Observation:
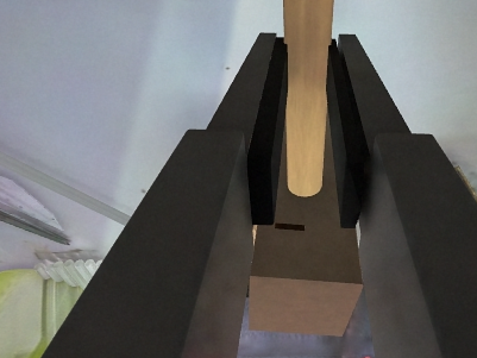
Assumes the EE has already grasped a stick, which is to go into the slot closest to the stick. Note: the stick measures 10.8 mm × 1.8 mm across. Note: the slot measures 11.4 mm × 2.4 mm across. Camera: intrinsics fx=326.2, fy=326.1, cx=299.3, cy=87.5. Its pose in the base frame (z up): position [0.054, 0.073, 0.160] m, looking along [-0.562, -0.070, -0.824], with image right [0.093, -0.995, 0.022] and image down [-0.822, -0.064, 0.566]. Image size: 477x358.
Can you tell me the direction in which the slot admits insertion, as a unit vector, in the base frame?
[-1.00, 0.00, 0.00]
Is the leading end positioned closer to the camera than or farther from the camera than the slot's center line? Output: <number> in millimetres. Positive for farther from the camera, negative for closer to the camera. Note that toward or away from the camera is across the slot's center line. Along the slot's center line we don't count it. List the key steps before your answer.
Leading end at (304, 195), slot at (289, 226)
Gap along the axis ≈ 26.1 mm
Pushed straight in, it lands at (297, 239)
Its miss has a component of 11.7 px closer to the camera
Scale that way ≈ 2.47 px/mm
Offset = 11.7 / 2.47 = 4.7 mm
Final answer: -4.7
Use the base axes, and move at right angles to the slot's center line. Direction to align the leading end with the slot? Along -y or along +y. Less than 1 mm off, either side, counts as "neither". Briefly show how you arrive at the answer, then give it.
Move right ≈ -3.5 mm, along [0.00, -0.99, 0.14]
Move farther from the camera ≈ 4.8 mm, along [0.00, -0.14, -0.99]
y: -3.5 × -0.99 + 4.8 × -0.14 = 2.8 mm
Final answer: +y
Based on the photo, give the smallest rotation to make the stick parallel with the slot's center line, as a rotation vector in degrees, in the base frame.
[0, -1, -5]
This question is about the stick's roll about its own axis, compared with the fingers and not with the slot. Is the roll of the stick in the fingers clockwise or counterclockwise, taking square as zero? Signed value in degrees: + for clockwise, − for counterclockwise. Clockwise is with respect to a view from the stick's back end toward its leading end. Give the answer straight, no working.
0
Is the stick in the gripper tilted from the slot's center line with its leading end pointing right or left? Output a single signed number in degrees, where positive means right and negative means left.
5
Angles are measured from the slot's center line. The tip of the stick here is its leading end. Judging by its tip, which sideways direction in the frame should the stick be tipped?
Left
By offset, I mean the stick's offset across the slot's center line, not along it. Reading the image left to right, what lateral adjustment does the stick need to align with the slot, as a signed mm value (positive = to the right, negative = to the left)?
-3.5 mm
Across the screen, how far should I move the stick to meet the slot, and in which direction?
3.5 mm to the left
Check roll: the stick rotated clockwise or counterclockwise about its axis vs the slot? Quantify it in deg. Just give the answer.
0 degrees
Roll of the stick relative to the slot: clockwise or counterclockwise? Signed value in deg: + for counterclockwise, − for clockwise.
0
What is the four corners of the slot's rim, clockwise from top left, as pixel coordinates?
(275, 222), (304, 225), (304, 231), (274, 228)
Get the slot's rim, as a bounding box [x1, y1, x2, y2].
[274, 222, 304, 231]
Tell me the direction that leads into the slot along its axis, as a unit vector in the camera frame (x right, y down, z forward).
[-0.09, 0.82, 0.56]
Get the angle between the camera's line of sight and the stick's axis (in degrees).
38 degrees
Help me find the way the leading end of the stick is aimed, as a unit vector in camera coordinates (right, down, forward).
[-0.01, 0.83, 0.56]
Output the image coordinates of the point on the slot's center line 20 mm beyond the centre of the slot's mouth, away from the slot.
(294, 193)
